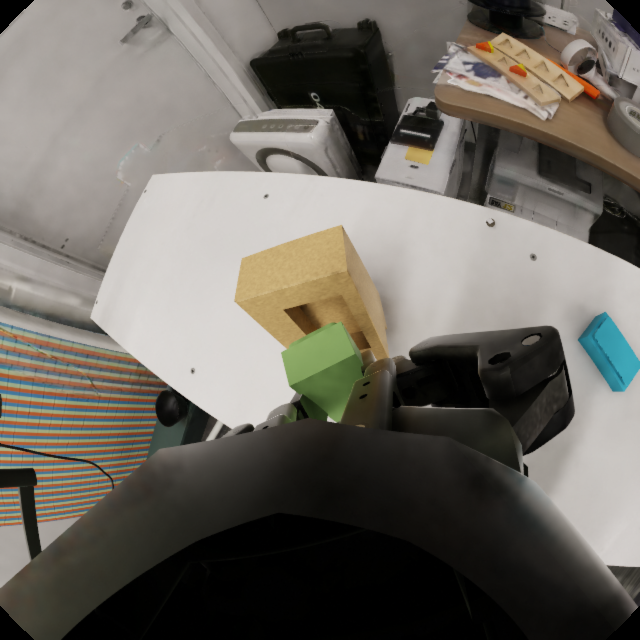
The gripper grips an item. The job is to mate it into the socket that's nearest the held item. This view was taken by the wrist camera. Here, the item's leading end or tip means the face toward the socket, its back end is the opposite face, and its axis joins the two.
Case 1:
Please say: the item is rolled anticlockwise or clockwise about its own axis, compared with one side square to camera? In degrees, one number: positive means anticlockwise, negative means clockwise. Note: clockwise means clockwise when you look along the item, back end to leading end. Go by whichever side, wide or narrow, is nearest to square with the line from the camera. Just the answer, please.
11
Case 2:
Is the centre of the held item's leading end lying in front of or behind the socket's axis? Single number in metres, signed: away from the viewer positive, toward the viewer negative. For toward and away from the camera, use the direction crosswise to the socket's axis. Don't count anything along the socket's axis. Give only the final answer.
-0.005
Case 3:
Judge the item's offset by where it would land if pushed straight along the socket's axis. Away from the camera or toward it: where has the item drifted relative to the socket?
Toward it
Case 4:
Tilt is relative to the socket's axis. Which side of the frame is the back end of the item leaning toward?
Right
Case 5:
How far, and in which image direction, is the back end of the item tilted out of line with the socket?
15° to the right
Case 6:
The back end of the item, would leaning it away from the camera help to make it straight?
Yes
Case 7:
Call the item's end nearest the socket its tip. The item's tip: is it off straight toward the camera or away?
Away, by 11°.
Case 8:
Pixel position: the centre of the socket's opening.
(332,331)
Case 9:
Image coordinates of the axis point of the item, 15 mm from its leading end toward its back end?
(341,382)
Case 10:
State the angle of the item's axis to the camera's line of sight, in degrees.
56
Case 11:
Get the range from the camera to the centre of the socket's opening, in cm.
17.7 cm
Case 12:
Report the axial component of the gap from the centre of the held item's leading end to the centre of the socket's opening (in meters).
0.021
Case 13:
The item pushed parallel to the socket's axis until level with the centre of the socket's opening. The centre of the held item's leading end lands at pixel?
(331,326)
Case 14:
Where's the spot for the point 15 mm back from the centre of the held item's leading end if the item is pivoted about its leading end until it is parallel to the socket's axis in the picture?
(334,385)
